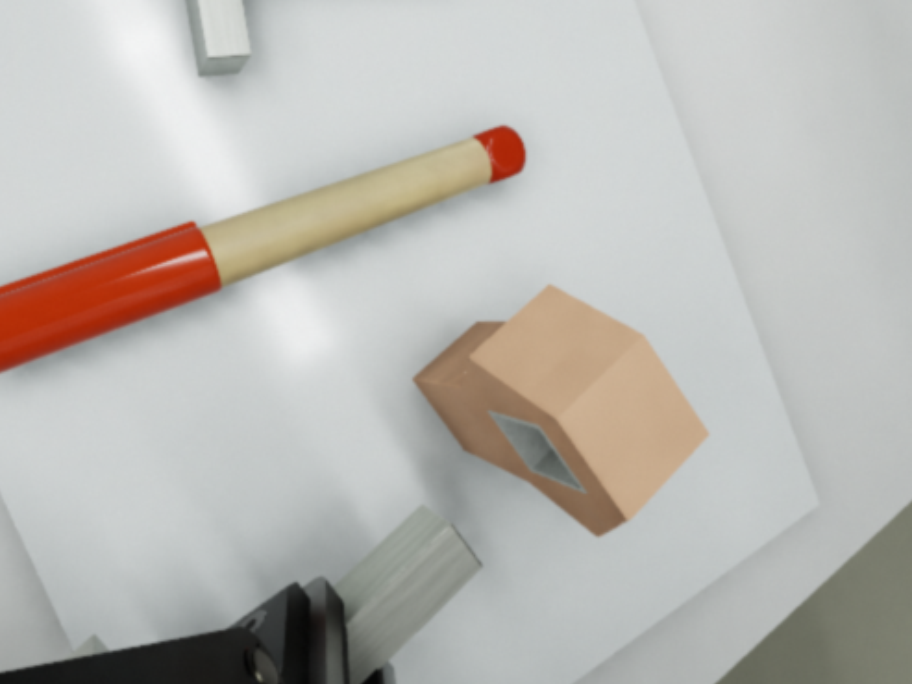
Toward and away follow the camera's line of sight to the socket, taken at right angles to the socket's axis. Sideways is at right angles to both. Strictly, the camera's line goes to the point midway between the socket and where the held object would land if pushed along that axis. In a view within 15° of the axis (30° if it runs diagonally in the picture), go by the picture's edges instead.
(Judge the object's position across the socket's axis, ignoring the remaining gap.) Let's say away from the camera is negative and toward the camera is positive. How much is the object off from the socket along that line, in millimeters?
-5 mm
